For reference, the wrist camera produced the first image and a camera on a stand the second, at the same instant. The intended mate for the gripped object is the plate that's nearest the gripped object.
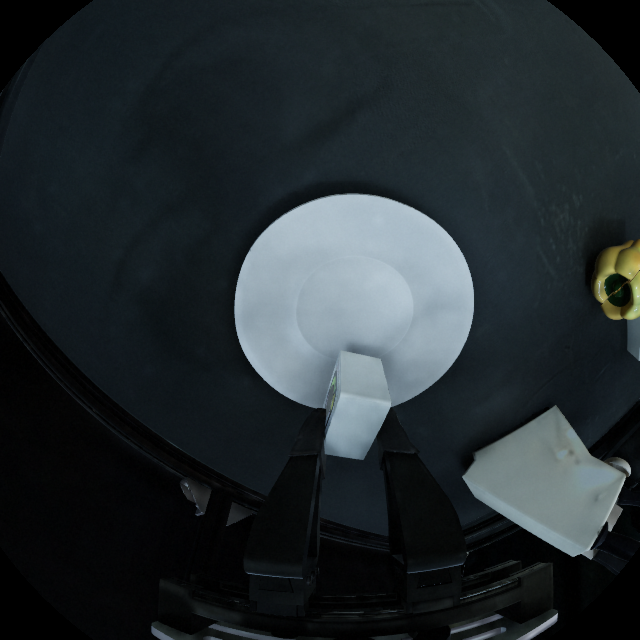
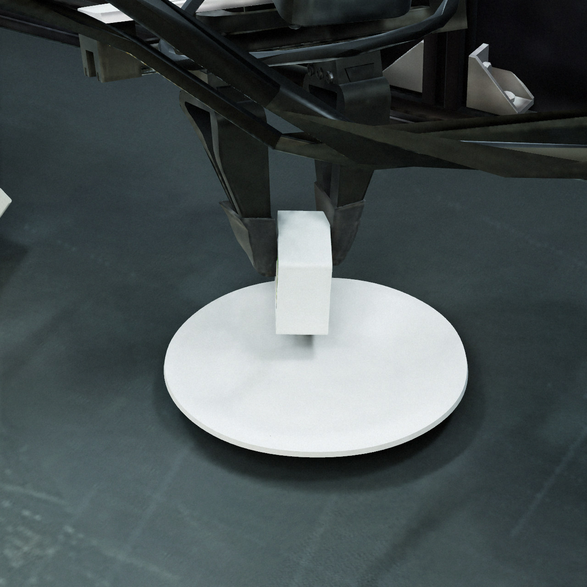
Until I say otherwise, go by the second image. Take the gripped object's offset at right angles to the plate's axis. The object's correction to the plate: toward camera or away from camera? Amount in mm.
Toward camera, 32.4 mm.

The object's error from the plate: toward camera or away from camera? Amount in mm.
Away from camera, 32.4 mm.

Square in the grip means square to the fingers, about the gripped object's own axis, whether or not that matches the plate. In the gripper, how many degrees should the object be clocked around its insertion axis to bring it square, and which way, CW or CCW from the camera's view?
18° CCW

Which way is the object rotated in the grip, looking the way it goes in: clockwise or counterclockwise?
clockwise

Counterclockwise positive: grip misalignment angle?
-18°

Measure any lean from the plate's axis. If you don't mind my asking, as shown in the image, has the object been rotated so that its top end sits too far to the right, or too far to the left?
Its top end sits 3° too far to the right.

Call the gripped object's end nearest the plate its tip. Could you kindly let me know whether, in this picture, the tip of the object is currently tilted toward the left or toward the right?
The tip is tilted toward the left.

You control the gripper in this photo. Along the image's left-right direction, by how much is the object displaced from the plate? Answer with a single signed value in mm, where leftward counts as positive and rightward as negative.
+6.4 mm

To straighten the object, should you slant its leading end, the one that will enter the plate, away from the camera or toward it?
toward

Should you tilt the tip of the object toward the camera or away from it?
toward

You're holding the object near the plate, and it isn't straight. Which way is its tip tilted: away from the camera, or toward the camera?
away
